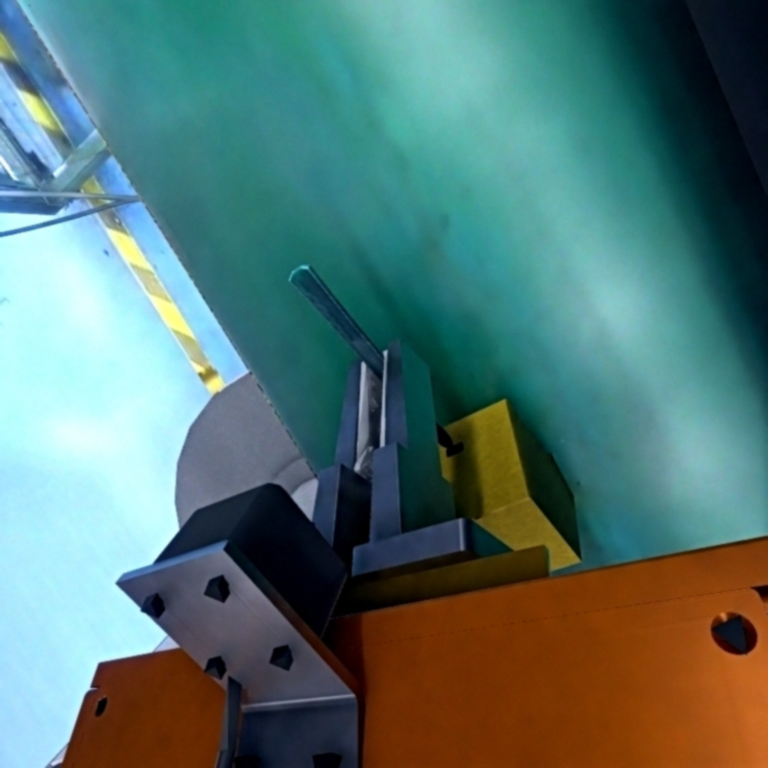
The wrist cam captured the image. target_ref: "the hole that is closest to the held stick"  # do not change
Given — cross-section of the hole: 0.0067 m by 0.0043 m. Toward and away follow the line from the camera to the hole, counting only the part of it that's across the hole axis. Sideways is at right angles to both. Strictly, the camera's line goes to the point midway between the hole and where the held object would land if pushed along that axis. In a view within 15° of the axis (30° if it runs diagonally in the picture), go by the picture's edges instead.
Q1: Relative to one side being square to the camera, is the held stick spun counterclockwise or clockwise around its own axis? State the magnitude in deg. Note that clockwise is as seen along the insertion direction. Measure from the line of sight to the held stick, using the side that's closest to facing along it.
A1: 26 degrees clockwise

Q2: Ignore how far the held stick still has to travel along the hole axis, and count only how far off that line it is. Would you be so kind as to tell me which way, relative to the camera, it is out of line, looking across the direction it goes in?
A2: Away from the camera

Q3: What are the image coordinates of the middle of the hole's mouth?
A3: (454, 449)

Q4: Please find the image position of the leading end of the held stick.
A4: (451, 448)

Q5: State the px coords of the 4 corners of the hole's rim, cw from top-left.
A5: (445, 448), (462, 441), (464, 450), (446, 458)

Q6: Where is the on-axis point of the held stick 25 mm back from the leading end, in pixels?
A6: (412, 402)

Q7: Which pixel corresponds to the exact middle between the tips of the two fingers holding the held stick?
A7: (389, 367)

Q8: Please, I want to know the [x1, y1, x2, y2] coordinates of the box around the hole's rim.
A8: [445, 441, 464, 458]

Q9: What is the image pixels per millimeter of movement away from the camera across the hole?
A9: 2.0

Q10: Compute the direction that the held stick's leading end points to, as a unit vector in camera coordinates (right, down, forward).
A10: [0.57, 0.65, 0.51]

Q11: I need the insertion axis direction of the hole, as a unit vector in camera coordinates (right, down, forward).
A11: [0.57, 0.64, 0.52]

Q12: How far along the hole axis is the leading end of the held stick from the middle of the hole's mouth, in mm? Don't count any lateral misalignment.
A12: 0.0 mm

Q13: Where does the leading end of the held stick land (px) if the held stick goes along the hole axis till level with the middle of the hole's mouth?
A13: (451, 448)

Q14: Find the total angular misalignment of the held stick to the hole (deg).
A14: 1
